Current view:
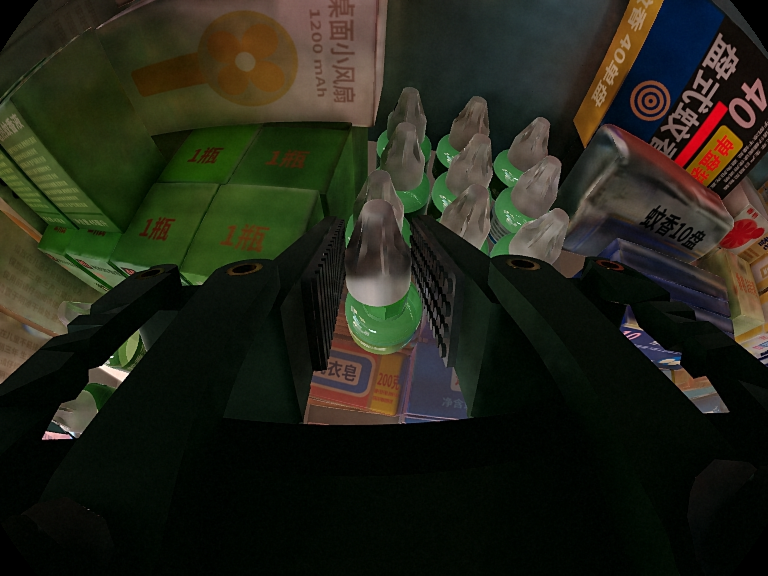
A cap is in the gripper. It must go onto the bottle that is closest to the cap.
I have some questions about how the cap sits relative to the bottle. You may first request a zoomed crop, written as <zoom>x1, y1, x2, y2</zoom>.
<zoom>300, 180, 440, 320</zoom>
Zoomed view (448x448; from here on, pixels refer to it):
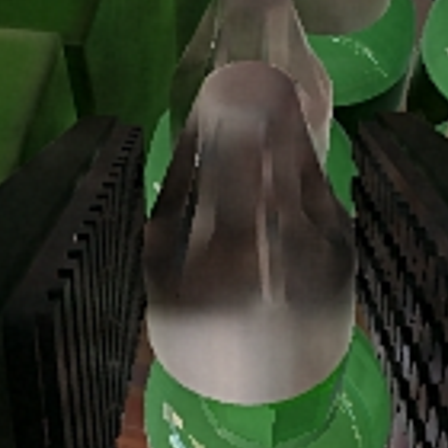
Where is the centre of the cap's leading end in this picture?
[250, 320]
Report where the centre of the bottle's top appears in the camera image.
[275, 336]
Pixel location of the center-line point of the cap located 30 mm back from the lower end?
[249, 149]
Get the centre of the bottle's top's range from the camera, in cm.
13.5 cm
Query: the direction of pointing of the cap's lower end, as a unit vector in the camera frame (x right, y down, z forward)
[-0.01, 0.60, 0.80]
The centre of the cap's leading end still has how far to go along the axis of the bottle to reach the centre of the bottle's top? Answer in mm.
5.2 mm
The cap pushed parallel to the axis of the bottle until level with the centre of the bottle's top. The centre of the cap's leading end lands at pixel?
[249, 336]
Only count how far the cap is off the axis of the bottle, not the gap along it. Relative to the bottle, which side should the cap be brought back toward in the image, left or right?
Right
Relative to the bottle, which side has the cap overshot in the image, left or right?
Left
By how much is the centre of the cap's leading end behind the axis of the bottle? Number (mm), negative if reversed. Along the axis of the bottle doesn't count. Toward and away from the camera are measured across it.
-0.3
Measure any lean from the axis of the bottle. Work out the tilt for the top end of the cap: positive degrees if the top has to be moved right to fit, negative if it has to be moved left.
+2°
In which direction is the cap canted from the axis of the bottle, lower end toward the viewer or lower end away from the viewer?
Toward
